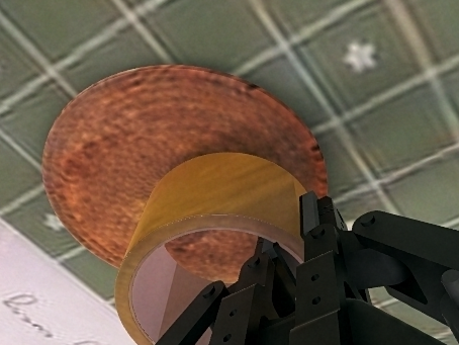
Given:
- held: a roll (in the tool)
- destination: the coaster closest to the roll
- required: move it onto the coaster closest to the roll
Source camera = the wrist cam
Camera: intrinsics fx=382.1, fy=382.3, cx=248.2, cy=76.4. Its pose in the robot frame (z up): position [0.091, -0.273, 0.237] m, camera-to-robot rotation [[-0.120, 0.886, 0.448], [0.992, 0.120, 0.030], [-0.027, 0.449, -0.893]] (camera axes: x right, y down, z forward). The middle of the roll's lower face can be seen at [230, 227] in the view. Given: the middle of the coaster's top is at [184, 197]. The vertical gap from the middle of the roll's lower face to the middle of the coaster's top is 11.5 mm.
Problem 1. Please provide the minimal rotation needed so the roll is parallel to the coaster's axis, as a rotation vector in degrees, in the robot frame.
[-1, 8, 0]

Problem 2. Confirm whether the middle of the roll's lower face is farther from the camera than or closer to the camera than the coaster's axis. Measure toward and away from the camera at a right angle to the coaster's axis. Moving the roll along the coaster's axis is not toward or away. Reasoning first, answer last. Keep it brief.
Leading end at [230, 227], coaster at [184, 197]
Gap along the axis ≈ 11.5 mm
Pushed straight on, it lands at [231, 211]
Its miss has a component of 7.1 px farther from the camera
Scale that way ≈ 1.34 px/mm
Offset = 7.1 / 1.34 = 5.3 mm
Answer: farther

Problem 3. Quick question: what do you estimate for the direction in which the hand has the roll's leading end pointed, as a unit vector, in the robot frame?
[0.13, 0.01, -0.99]

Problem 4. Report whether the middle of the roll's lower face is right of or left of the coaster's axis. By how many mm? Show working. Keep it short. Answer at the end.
Leading end at [230, 227], coaster at [184, 197]
Gap along the axis ≈ 11.5 mm
Pushed straight on, it lands at [231, 211]
Its miss has a component of 48.7 px right
Scale that way ≈ 1.82 px/mm
Offset = 48.7 / 1.82 = 26.8 mm
Answer: right, 26.8 mm

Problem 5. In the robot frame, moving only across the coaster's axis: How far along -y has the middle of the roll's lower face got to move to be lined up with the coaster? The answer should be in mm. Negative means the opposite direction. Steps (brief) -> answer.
Move right ≈ -26.8 mm, along [0.05, 1.00, 0.00]
Move farther from the camera ≈ -5.3 mm, along [1.00, -0.05, 0.00]
y: -26.8 × 1.0 + -5.3 × -0.05 = -26.5 mm
Answer: 26.5

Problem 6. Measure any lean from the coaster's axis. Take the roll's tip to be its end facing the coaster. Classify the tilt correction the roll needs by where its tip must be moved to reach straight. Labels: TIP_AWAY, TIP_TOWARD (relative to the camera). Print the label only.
TIP_TOWARD

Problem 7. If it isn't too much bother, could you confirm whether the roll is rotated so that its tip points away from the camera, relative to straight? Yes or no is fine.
Yes
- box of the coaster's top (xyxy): [42, 71, 326, 287]
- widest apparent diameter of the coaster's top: 287 px
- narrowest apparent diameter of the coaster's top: 214 px
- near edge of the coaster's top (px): [200, 72]
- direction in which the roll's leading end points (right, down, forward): [0.02, -0.32, 0.95]
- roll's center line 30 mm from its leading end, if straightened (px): [225, 280]
